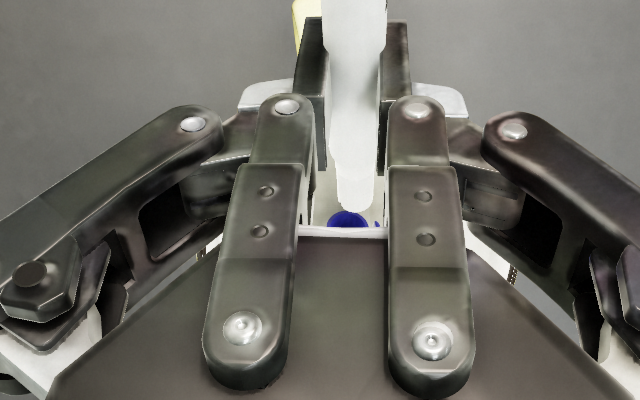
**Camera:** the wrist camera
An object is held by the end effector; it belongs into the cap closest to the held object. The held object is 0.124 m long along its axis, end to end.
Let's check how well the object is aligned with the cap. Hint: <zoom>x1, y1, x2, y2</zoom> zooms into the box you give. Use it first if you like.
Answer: <zoom>260, 130, 410, 280</zoom>
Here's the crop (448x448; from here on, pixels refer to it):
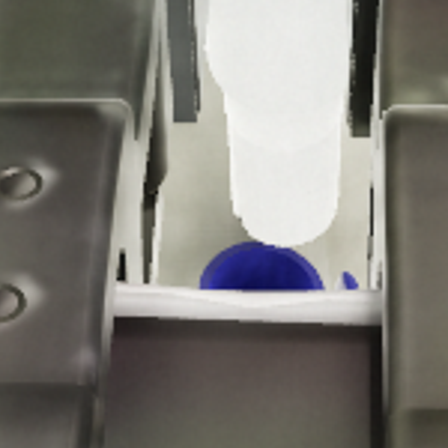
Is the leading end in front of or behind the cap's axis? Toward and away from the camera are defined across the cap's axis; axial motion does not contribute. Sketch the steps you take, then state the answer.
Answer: Leading end at [284, 200], cap at [262, 296]
Gap along the axis ≈ 19.7 mm
Pushed straight in, it lands at [263, 282]
Its miss has a component of 13.4 px away from the viewer
Scale that way ≈ 7.21 px/mm
Offset = 13.4 / 7.21 = 1.9 mm
=> Behind
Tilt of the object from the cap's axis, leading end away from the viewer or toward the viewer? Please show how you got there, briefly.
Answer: If it were straight, the object would be seen about 32° from end-on
It's seen about 30° from end-on
Its back end leans 32 - 30 = 2° toward the viewer, so its leading end points away from the viewer
=> Away
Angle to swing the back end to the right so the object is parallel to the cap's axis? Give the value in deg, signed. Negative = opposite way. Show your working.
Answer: Leading end at [284, 200]
30 mm back along its center line: [283, 49]
If it were straight, that would be at [325, 47]
The difference has a component of 39.5 px to the left
At about 10.05 px/mm, that's 39.5 / 10.05 = 3.9 mm
Its back end leans asin(3.9 / 30) = 7° that way, so its leading end points to the right
=> 7
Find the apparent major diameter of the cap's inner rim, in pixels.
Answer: 109 px
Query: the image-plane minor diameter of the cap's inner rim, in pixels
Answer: 95 px
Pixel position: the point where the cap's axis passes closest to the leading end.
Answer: [284, 214]
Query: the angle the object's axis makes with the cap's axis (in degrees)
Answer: 8°
